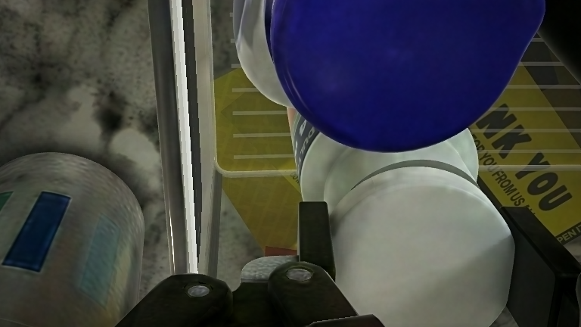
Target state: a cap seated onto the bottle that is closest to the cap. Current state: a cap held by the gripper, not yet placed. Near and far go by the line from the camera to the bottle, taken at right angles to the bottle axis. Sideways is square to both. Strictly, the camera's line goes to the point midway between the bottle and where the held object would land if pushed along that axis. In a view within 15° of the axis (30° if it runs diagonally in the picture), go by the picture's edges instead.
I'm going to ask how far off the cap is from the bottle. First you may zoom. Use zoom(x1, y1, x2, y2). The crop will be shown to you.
zoom(280, 37, 570, 327)
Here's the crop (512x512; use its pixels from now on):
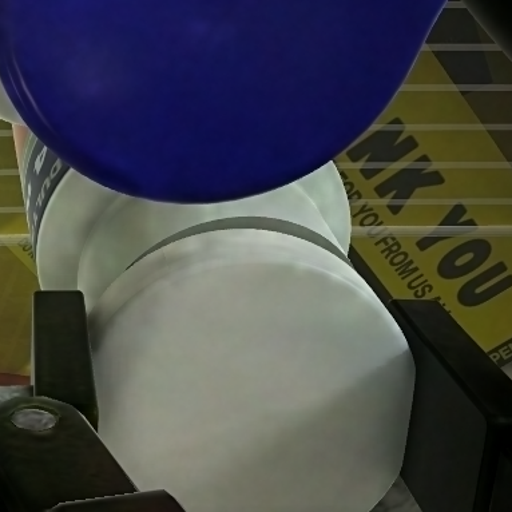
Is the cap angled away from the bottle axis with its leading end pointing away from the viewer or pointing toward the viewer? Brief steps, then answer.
If it were straight, the cap would be seen about 41° from end-on
It's seen about 28° from end-on
Its back end leans 41 - 28 = 13° toward the viewer, so its leading end points away from the viewer
Answer: Away
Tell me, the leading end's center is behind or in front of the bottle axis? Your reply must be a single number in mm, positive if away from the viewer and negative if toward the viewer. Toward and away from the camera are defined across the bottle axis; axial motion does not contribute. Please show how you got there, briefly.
Leading end at (232, 382), bottle at (230, 338)
Gap along the axis ≈ 6.7 mm
Pushed straight on, it lands at (222, 353)
Its miss has a component of 12.1 px away from the viewer
Scale that way ≈ 5.36 px/mm
Offset = 12.1 / 5.36 = 2.3 mm
Answer: 2.3
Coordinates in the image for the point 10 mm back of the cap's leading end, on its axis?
(244, 416)
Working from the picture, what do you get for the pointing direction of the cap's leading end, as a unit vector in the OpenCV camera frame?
[0.01, -0.33, 0.95]
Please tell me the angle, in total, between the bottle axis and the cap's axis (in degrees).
12 degrees
